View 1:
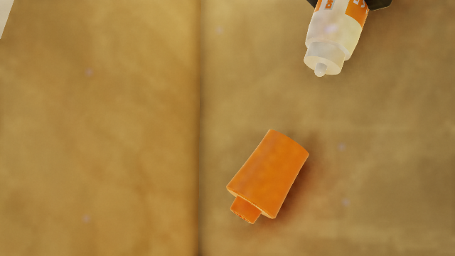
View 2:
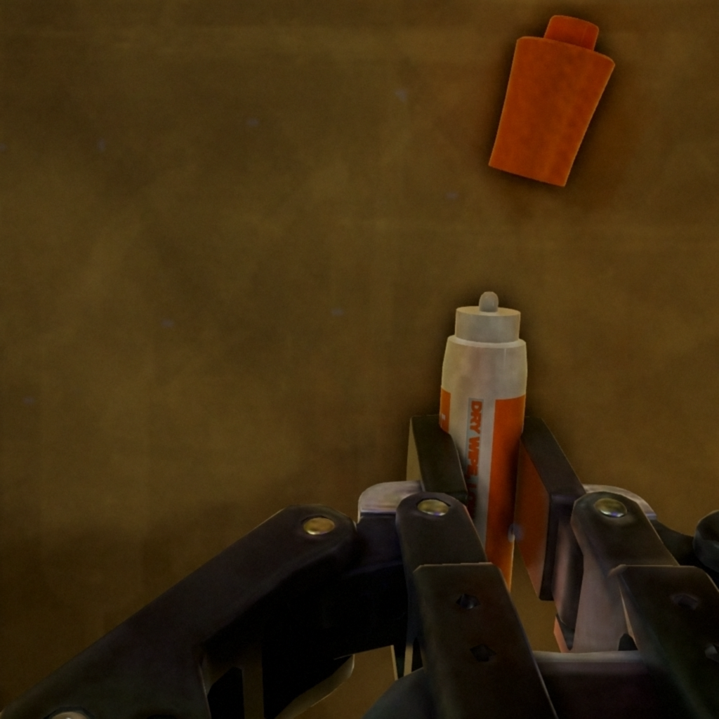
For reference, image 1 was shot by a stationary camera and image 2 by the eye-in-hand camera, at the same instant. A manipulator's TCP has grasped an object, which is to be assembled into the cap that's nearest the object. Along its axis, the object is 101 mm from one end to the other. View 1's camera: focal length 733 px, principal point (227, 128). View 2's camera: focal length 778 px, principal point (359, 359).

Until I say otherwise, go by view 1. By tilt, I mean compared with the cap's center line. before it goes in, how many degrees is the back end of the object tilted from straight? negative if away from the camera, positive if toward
-7°
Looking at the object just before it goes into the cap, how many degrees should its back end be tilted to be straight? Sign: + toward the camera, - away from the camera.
+7°
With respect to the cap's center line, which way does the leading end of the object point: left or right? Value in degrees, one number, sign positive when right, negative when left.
+12
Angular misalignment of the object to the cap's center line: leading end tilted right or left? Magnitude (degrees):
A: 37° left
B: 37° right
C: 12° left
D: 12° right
D
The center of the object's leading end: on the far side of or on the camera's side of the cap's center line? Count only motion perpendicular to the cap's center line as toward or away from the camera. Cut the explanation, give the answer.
camera's side
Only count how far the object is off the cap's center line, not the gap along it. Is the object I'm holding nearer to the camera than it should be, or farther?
It's nearer than it should be.
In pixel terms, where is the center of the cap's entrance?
(288, 142)
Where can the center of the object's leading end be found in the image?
(318, 76)
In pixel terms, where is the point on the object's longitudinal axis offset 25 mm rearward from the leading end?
(341, 10)
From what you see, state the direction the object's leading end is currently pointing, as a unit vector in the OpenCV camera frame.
[-0.35, 0.90, -0.27]
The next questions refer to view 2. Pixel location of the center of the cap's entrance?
(526, 175)
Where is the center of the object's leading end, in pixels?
(489, 291)
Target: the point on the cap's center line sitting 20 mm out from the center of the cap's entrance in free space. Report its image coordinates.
(495, 272)
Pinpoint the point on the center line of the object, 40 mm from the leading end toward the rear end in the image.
(476, 480)
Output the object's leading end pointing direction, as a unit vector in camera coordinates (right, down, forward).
[0.03, -0.98, -0.22]
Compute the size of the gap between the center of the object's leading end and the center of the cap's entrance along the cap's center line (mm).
23 mm
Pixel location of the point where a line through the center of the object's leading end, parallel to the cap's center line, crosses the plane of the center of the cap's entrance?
(526, 176)
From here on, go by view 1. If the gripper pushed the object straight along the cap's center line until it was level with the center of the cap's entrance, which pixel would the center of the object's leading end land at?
(280, 134)
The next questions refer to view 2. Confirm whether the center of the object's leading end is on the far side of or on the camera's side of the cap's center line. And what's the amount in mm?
camera's side, 6 mm
